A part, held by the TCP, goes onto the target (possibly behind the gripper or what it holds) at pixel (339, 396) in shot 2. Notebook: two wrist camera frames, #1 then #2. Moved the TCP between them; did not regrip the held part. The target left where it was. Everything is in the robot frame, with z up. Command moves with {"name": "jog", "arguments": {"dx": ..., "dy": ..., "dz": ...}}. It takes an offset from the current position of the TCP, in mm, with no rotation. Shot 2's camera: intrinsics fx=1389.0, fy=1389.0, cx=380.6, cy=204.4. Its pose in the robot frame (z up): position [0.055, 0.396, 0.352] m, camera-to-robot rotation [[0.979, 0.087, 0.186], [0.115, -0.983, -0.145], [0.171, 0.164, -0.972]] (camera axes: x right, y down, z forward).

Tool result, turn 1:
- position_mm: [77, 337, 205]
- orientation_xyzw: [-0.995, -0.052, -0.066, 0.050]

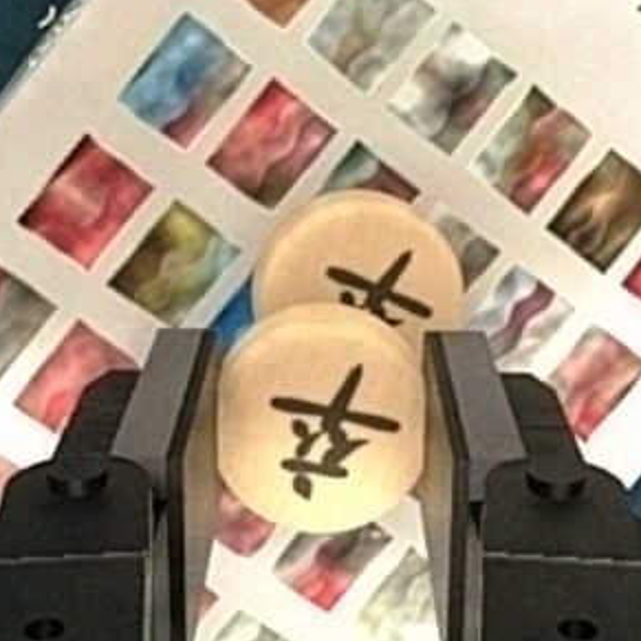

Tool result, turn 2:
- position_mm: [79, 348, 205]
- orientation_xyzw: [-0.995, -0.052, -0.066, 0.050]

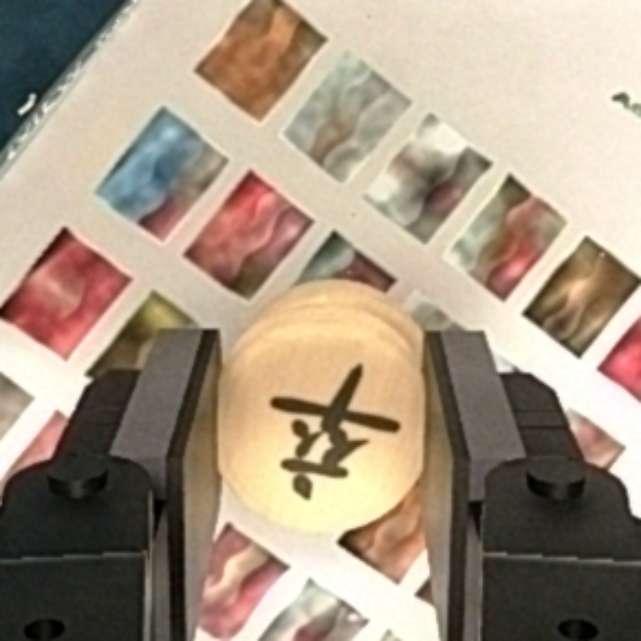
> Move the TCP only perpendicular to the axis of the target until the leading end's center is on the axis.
{"name": "jog", "arguments": {"dx": 2, "dy": 0, "dz": 0}}
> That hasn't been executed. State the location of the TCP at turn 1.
[77, 337, 205]
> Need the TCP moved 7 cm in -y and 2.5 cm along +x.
{"name": "jog", "arguments": {"dx": 25, "dy": -70, "dz": 0}}
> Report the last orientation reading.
[-0.995, -0.052, -0.066, 0.050]
